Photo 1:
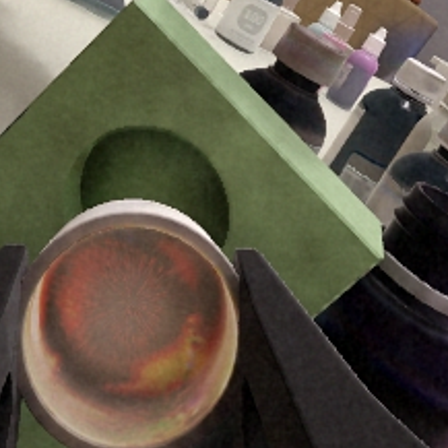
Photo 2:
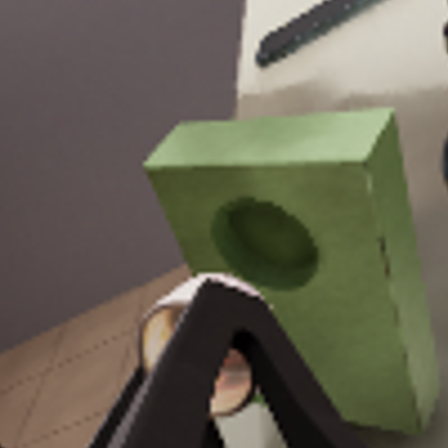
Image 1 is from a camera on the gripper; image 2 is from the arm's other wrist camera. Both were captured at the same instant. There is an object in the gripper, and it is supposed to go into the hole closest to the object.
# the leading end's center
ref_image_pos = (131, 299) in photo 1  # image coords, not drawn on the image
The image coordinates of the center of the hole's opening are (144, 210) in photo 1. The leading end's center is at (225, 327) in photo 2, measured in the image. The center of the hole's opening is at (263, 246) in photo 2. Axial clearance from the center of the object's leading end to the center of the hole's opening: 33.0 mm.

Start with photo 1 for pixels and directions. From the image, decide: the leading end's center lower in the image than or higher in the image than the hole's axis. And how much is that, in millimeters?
Lower, 2.1 mm
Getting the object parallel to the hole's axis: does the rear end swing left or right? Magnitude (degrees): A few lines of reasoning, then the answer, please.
Leading end at (131, 299)
10 mm back along its center line: (131, 321)
If it were straight, that would be at (110, 331)
The difference has a component of 20.2 px right
At about 7.6 px/mm, that's 20.2 / 7.6 = 2.7 mm
Its rear end leans asin(2.7 / 10) = 16° that way, so its leading end points left
Answer: Left, 16°
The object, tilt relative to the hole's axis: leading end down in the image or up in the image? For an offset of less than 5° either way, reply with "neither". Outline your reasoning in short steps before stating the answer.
Leading end at (131, 299)
10 mm back along its center line: (131, 321)
If it were straight, that would be at (110, 331)
The difference has a component of 10.1 px up in the image
At about 7.77 px/mm, that's 10.1 / 7.77 = 1.3 mm
Its rear end leans asin(1.3 / 10) = 7° that way, so its leading end points down in the image
Answer: Down
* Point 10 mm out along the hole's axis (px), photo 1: (128, 228)
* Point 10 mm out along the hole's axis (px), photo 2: (247, 271)
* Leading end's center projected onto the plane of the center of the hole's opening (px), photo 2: (281, 237)
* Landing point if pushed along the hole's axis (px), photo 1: (181, 225)
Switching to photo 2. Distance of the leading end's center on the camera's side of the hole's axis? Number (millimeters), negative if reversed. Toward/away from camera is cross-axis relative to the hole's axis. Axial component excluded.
6.7
